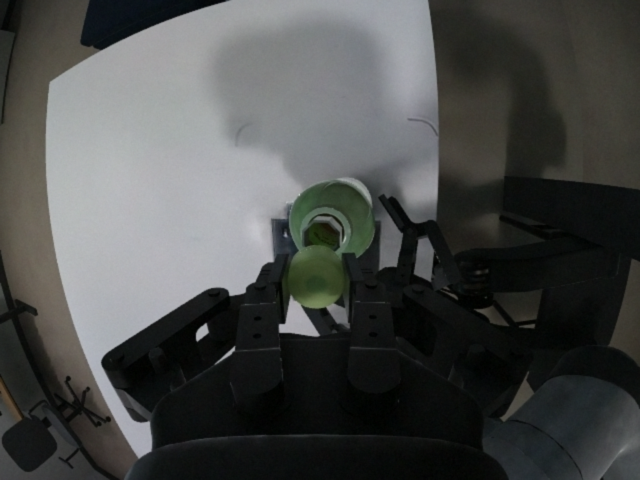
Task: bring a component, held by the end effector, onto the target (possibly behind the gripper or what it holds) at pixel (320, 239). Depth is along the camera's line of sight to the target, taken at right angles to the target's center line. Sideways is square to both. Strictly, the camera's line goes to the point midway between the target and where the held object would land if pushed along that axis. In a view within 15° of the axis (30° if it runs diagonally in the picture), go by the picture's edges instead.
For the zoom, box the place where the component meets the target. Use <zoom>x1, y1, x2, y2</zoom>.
<zoom>250, 170, 410, 330</zoom>
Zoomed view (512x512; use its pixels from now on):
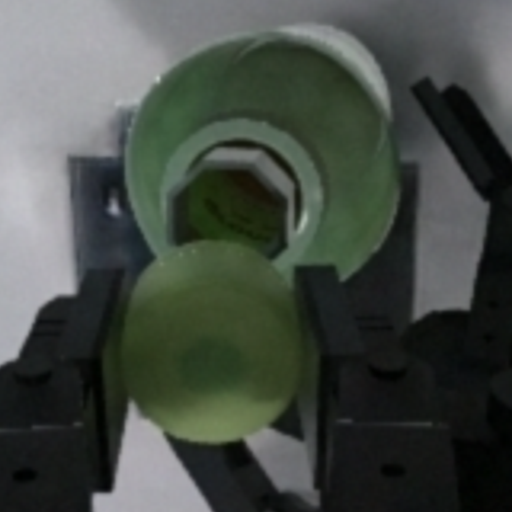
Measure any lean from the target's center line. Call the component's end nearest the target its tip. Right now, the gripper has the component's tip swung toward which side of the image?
Left
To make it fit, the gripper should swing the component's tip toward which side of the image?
Right
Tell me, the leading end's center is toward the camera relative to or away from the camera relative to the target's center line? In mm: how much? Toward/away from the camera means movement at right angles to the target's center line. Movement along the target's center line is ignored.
Away, 12.5 mm
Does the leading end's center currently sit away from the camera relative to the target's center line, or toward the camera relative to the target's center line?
Away
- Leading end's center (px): (212, 321)
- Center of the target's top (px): (226, 221)
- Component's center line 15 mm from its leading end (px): (211, 358)
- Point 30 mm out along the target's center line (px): (194, 265)
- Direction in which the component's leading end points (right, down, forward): [-0.01, -0.29, 0.96]
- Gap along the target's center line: 14.1 mm
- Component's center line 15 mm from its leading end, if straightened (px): (195, 352)
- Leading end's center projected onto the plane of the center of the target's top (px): (225, 296)
